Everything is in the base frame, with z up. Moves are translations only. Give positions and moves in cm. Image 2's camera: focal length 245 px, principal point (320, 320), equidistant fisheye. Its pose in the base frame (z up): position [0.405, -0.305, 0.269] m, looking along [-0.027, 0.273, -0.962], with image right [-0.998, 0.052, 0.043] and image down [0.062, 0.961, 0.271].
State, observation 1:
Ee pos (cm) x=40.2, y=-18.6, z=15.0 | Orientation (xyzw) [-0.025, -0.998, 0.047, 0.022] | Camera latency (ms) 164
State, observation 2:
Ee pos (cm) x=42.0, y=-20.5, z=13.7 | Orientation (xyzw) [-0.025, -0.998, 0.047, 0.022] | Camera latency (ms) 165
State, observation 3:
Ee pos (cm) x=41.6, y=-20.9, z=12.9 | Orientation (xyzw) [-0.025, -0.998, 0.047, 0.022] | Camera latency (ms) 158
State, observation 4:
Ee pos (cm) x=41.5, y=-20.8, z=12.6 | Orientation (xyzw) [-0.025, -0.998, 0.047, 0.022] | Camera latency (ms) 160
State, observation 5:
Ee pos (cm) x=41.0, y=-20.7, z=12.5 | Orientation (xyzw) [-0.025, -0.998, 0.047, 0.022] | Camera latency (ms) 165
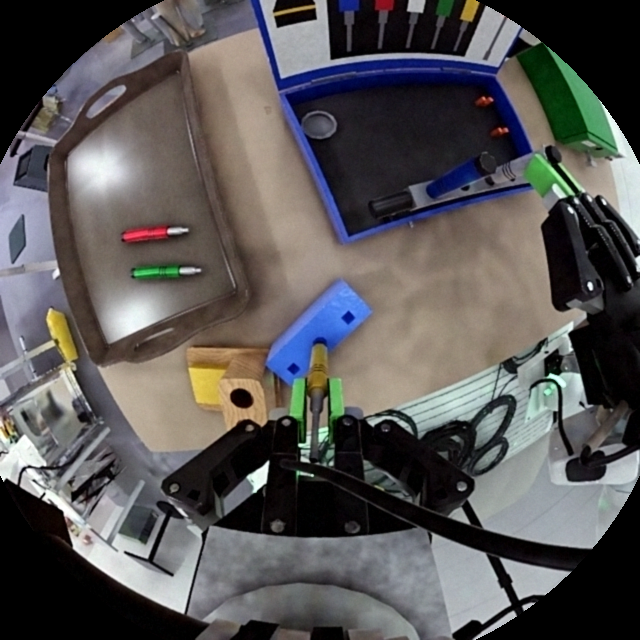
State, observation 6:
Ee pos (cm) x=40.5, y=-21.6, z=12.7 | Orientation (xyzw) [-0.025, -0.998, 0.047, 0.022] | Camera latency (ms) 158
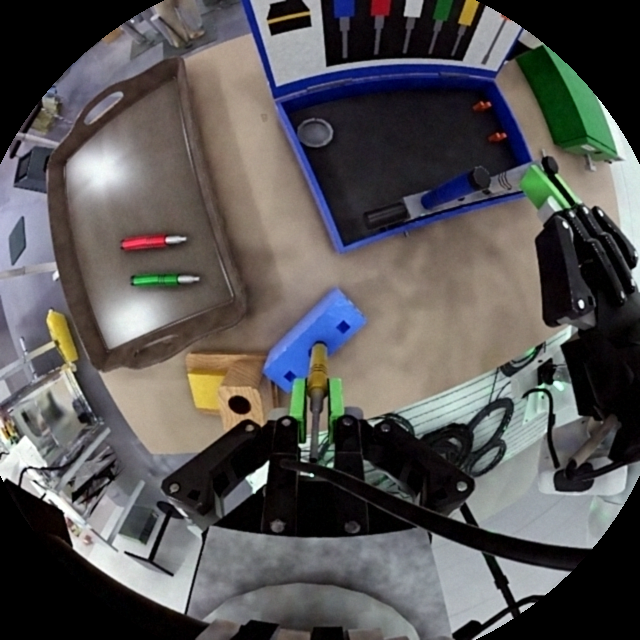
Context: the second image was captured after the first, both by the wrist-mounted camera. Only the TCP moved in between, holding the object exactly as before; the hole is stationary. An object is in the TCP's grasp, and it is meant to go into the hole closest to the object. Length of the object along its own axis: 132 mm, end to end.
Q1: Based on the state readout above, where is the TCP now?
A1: x=40.5, y=-21.6, z=12.7
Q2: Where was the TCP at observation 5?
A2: x=41.0, y=-20.7, z=12.5
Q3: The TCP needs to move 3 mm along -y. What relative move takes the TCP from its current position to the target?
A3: x=0.0, y=-0.3, z=0.0
